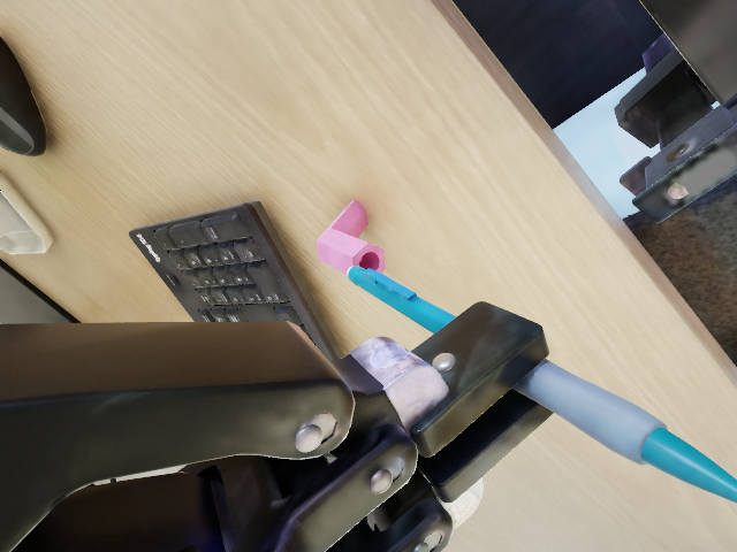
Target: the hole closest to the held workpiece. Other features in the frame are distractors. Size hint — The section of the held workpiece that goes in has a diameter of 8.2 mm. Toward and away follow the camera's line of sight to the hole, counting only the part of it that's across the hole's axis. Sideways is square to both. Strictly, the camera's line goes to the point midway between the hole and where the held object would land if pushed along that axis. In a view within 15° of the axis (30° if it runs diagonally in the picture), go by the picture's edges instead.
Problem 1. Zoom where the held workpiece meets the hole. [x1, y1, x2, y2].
[270, 200, 390, 320]
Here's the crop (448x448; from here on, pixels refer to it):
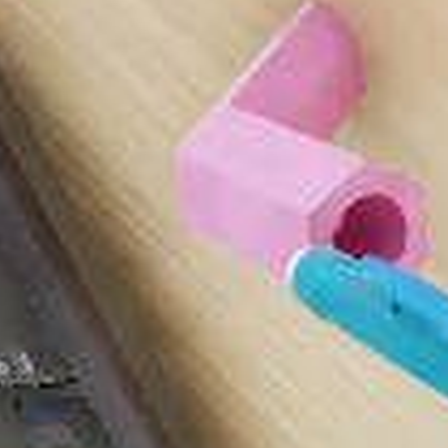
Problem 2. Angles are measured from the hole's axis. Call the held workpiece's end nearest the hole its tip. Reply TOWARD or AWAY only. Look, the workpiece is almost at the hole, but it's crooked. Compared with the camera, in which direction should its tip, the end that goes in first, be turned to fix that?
TOWARD
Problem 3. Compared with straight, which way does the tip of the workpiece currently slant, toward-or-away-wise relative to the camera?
Away from the camera
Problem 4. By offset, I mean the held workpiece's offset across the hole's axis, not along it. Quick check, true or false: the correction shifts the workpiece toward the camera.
False
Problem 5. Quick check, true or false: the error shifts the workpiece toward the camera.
True
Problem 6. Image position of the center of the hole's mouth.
(370, 238)
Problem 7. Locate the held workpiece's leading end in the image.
(308, 271)
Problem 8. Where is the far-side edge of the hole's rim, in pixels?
(402, 255)
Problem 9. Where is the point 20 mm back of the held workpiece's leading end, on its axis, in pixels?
(377, 311)
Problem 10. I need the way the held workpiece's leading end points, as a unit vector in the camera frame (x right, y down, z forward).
[-0.43, -0.23, 0.87]
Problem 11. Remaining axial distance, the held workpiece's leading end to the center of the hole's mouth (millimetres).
1 mm
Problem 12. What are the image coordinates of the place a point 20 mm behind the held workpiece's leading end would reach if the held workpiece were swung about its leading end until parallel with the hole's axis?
(396, 318)
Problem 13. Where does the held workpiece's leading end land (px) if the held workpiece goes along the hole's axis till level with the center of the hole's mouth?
(303, 268)
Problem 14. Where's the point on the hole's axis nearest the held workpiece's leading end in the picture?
(375, 240)
